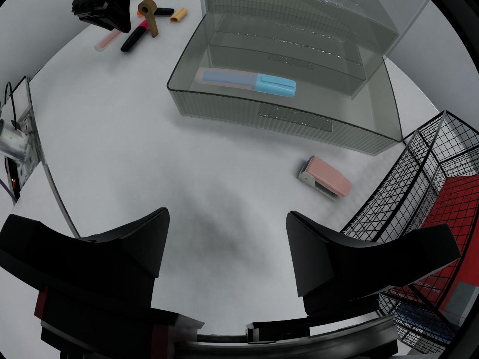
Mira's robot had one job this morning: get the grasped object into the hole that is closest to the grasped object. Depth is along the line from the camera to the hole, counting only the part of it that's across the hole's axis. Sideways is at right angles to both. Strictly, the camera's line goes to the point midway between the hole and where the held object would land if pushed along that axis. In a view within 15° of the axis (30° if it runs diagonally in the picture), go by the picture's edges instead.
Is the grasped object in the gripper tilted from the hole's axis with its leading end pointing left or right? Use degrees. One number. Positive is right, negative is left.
+7

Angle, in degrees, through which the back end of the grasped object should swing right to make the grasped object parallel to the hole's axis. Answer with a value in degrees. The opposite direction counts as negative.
+7

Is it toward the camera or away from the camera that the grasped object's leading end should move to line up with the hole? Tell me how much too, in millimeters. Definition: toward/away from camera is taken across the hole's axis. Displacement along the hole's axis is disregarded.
Hard to tell from this view: probably between 2.0 mm toward and 11.0 mm away. I'd look again from closer, or from another side.

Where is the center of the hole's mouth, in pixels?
[144, 9]

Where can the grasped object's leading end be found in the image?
[134, 18]

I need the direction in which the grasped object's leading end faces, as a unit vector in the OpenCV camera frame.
[0.39, -0.87, 0.31]

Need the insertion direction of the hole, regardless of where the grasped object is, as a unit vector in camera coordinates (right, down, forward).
[0.32, -0.92, 0.23]

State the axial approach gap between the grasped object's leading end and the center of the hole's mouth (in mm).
34.5

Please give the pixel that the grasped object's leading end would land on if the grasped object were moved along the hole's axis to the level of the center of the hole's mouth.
[145, 8]

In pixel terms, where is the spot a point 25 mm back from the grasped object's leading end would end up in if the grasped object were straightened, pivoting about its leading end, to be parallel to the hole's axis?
[125, 26]
